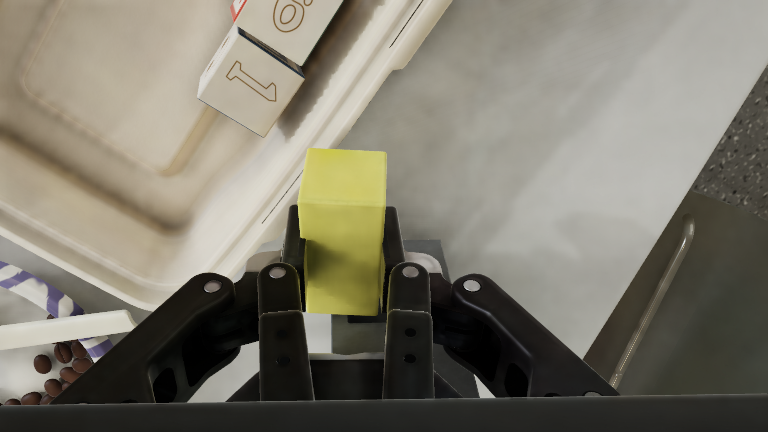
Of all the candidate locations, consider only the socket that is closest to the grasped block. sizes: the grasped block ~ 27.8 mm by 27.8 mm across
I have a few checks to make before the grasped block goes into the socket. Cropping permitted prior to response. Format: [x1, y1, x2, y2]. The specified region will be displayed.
[190, 110, 490, 410]
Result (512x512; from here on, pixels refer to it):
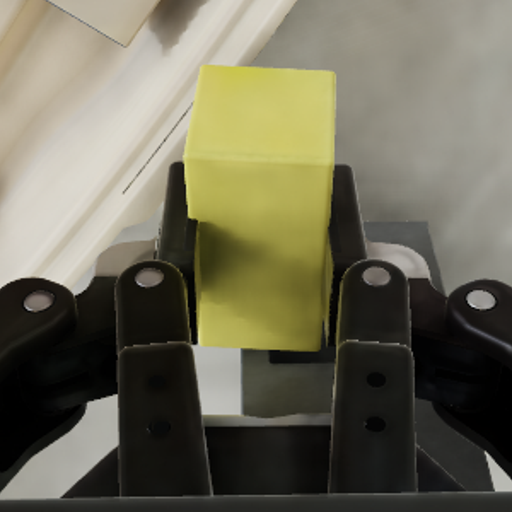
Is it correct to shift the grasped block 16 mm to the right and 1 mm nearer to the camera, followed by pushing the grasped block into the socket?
Not yet. Swing the grasped block's back end 6.9° further from the camera, pivoting on its leading end. Roll it 5.4° anticlockwise, as seen from its back end. Then make that move, and slide it straight in.
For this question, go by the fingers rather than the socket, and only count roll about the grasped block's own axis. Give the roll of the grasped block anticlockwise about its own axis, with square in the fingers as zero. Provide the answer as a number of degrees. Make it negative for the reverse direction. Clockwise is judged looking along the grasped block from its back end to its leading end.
-4.8
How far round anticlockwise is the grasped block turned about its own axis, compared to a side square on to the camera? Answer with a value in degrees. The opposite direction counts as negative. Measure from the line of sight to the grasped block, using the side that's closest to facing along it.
-4.0
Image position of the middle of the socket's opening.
[328, 316]
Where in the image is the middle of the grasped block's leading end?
[263, 302]
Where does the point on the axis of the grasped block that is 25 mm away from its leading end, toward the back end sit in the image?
[263, 232]
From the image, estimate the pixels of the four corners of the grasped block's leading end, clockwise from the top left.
[211, 255], [323, 261], [320, 353], [198, 348]
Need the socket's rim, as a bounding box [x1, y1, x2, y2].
[265, 273, 396, 364]
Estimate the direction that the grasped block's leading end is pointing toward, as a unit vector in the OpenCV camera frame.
[-0.05, 0.71, 0.70]
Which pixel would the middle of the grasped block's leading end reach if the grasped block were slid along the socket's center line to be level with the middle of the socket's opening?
[263, 310]
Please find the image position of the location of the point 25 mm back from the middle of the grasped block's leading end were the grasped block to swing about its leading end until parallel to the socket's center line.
[265, 222]
